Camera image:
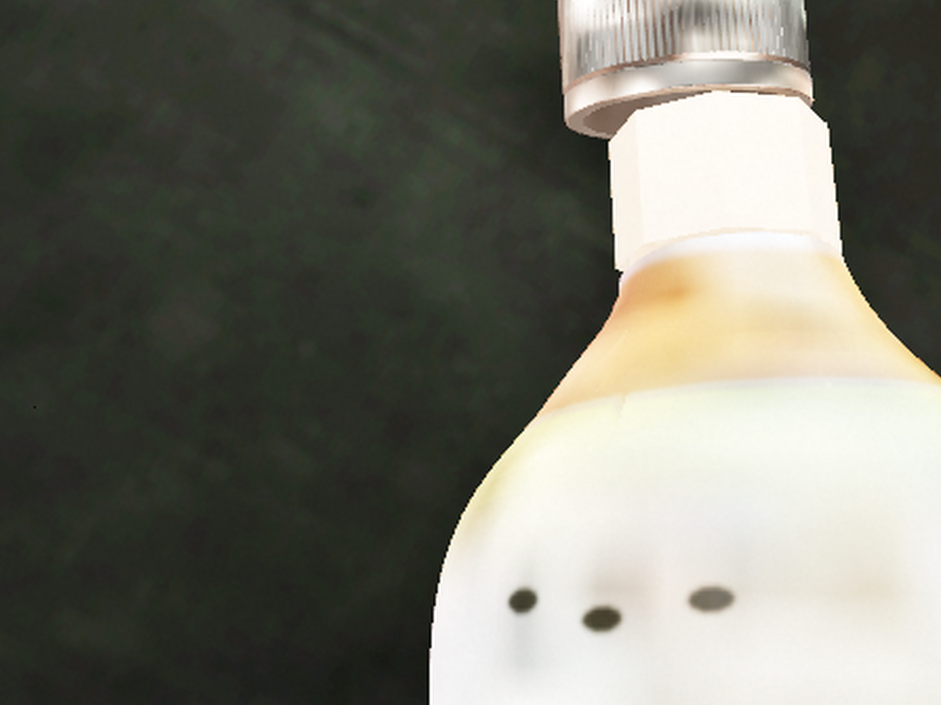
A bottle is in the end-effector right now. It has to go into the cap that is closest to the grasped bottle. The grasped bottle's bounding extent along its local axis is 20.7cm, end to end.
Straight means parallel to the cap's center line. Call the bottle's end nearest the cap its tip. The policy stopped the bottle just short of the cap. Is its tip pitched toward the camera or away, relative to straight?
Its tip is pitched away from the camera.
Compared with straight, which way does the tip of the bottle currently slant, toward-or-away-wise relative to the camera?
Away from the camera
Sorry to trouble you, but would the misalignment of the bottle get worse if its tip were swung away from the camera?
Yes
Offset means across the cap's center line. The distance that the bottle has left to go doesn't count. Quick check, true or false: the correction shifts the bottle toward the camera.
False
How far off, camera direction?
11.5 mm too close to the camera.
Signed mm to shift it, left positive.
3.2 mm
